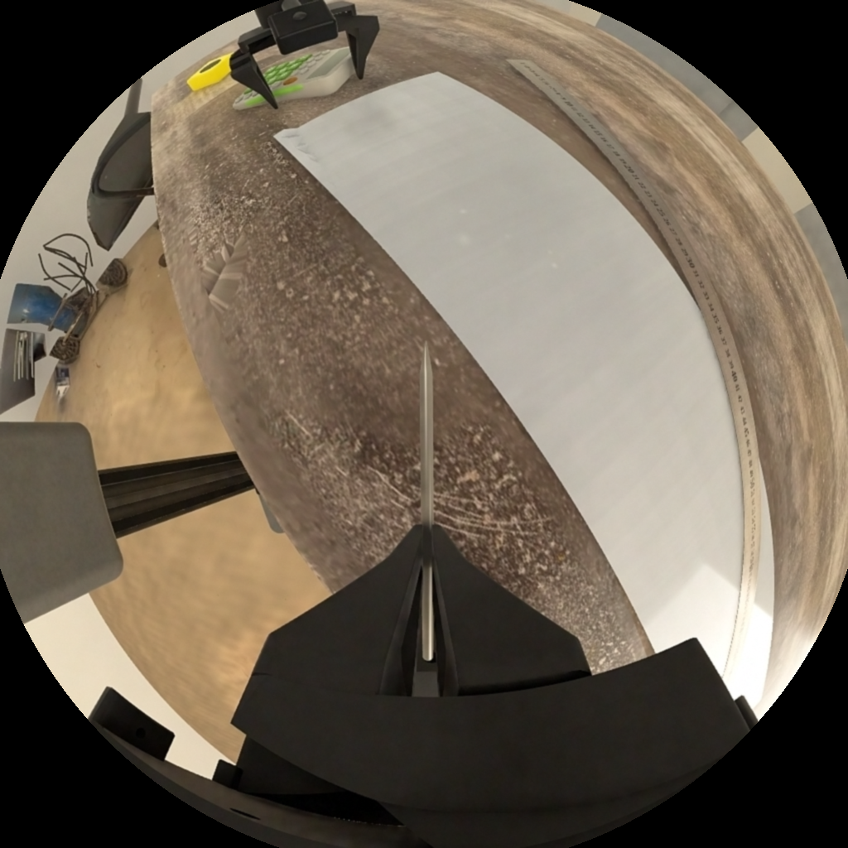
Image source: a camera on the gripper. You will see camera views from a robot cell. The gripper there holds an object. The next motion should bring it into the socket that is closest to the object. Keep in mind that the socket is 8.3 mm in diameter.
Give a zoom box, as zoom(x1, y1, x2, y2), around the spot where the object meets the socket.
zoom(370, 600, 470, 700)
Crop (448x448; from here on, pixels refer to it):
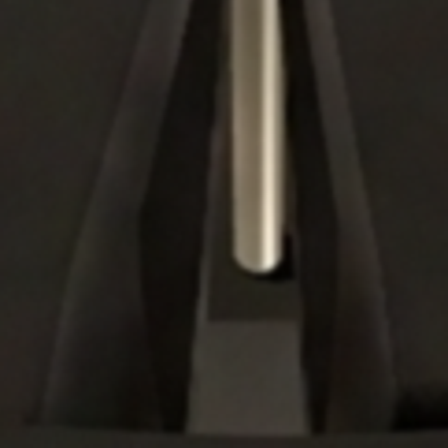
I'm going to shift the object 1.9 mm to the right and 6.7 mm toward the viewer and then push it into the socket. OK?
No. That move goes the wrong way. Move the object 1.9 mm to the right and 6.7 mm away from the viewer. Then guide it straight in.
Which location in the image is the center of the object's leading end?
(258, 260)
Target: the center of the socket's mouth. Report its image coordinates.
(277, 257)
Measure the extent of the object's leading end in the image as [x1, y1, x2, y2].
[235, 245, 281, 275]
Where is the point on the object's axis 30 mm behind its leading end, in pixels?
(257, 28)
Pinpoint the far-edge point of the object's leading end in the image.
(258, 245)
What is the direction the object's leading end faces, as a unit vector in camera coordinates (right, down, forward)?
[0.01, 1.00, 0.01]
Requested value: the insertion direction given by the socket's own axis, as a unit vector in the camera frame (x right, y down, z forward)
[0.03, 1.00, 0.00]
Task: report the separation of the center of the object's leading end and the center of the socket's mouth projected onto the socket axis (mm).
6.0 mm
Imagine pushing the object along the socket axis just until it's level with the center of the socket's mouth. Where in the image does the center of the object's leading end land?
(259, 299)
